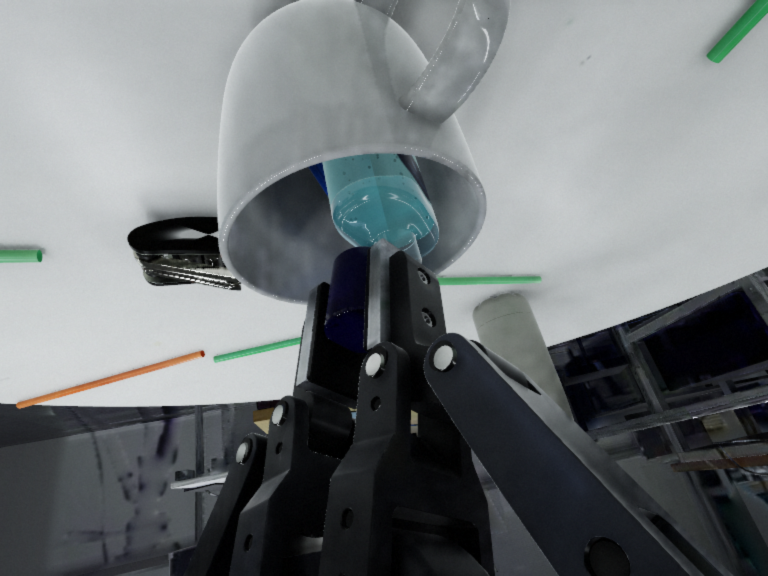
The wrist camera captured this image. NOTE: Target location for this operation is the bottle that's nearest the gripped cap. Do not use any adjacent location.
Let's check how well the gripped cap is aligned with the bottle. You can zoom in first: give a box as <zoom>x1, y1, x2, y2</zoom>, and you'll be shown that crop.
<zoom>230, 150, 460, 380</zoom>
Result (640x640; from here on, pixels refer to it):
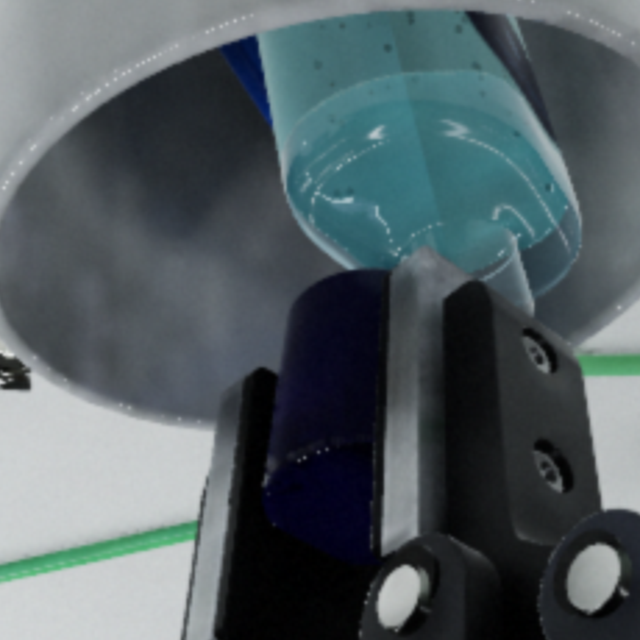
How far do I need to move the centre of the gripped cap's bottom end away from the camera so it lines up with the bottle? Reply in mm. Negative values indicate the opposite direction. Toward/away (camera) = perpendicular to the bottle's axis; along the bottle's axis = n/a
+2.1
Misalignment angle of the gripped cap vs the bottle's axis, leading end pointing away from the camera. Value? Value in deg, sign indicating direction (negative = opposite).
+17
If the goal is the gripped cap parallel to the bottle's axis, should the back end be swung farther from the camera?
yes
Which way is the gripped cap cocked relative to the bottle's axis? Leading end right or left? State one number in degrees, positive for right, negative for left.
+9
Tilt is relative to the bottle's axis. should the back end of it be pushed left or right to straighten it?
right
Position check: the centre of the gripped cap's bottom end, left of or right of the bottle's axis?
left
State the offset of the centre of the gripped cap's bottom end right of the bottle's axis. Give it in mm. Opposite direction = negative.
-11.8
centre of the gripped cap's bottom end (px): (376,334)
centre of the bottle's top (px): (456,257)
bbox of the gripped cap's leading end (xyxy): [285, 266, 467, 393]
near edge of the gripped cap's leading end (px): (362,266)
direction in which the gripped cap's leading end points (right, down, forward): [0.00, -0.75, 0.67]
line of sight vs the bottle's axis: 58 degrees
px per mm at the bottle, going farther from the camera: 4.1
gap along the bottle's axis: 9.5 mm
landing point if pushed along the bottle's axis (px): (363,269)
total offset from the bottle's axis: 12.0 mm
